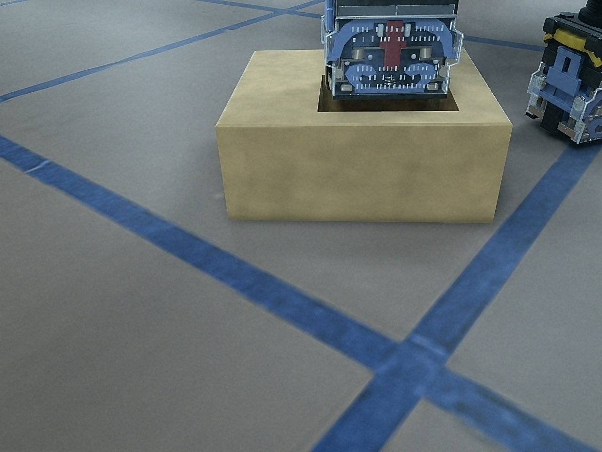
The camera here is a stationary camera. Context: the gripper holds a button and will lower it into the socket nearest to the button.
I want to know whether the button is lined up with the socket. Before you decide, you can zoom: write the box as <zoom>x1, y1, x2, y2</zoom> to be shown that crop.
<zoom>260, 10, 520, 270</zoom>
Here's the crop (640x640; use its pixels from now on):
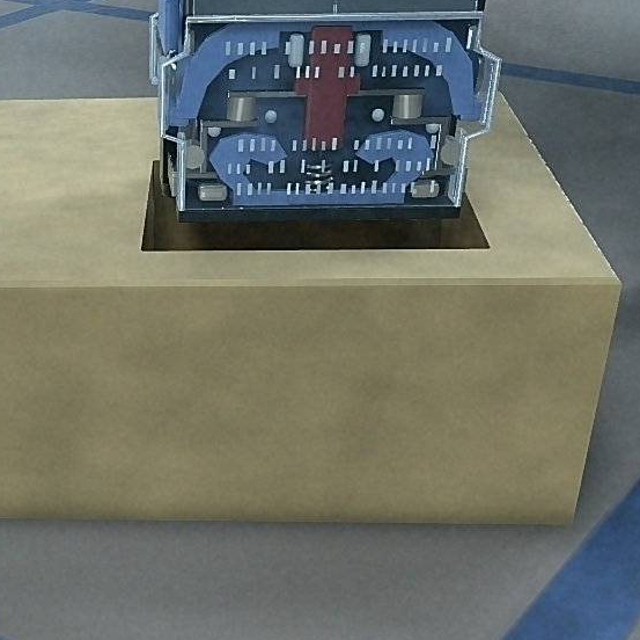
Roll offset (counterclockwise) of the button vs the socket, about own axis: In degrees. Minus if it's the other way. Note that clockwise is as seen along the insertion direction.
5
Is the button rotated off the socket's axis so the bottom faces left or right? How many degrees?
1° left
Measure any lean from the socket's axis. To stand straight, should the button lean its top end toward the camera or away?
toward
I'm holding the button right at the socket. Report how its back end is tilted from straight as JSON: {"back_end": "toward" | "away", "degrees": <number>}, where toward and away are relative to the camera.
{"back_end": "away", "degrees": 3}
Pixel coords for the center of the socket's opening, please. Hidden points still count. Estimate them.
[306, 200]
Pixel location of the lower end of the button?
[301, 185]
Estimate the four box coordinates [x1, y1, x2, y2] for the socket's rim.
[140, 156, 490, 251]
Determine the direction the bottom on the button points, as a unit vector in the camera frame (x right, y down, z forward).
[0.01, 0.85, 0.53]
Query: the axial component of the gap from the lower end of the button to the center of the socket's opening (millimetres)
2.0
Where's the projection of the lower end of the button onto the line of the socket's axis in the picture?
[307, 184]
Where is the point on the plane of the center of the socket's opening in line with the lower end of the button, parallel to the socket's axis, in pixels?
[300, 200]
